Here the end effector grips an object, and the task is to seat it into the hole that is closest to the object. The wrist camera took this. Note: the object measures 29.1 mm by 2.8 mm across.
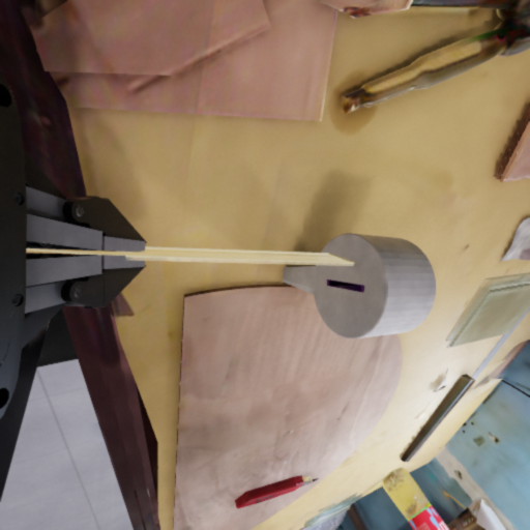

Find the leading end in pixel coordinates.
x=342, y=259
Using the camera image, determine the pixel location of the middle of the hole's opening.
x=344, y=285
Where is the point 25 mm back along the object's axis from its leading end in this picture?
x=306, y=258
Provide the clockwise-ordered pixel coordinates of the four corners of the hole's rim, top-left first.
x=329, y=280, x=361, y=285, x=361, y=291, x=328, y=285
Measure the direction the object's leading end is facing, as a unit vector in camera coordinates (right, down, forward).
[0.96, 0.02, 0.28]
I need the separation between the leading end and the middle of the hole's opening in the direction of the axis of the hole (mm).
4
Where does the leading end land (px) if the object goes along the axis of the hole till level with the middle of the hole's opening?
x=347, y=259
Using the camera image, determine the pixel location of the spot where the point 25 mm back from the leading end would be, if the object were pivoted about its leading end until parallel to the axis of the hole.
x=310, y=257
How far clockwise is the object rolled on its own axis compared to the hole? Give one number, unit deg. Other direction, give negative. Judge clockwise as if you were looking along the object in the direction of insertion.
10
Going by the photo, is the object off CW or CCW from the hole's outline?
It's off 10° CW.
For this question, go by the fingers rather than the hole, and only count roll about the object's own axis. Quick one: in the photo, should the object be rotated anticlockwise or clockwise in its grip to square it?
It should be rotated anticlockwise in its grip.
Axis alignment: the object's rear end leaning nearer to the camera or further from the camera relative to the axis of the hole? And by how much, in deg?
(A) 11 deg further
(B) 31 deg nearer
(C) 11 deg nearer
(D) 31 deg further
A
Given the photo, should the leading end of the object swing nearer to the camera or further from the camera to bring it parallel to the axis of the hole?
Further
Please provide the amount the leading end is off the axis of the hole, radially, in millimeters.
17
